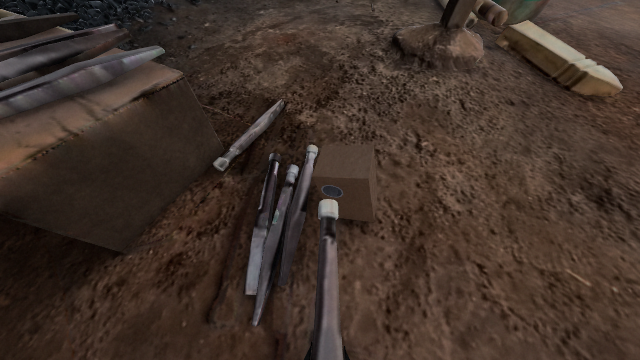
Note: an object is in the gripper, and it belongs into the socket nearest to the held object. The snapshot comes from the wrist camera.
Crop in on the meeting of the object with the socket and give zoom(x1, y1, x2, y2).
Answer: zoom(280, 150, 390, 260)
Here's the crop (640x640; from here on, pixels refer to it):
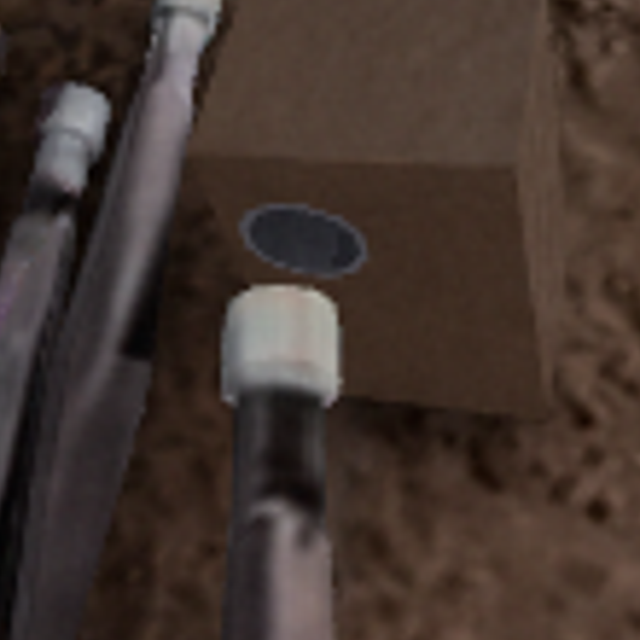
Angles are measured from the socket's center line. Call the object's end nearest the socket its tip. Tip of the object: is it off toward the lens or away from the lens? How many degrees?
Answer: Away from the lens, 7°
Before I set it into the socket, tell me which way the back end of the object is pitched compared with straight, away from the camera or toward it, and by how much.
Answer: Toward the camera by 7°
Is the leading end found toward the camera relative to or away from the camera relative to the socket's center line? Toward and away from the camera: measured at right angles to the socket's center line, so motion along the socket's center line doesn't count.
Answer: Toward
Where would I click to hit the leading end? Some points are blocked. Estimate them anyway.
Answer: [281, 309]
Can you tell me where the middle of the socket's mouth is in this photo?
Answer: [303, 241]
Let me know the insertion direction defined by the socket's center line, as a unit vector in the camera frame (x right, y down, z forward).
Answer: [0.26, -0.79, 0.55]
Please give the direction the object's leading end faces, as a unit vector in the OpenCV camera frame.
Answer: [0.04, -0.76, 0.65]
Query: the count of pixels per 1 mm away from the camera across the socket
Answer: 2.6
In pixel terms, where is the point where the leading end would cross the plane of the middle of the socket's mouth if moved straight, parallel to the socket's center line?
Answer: [309, 208]
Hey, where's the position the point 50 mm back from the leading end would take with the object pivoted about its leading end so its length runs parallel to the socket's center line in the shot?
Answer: [205, 588]
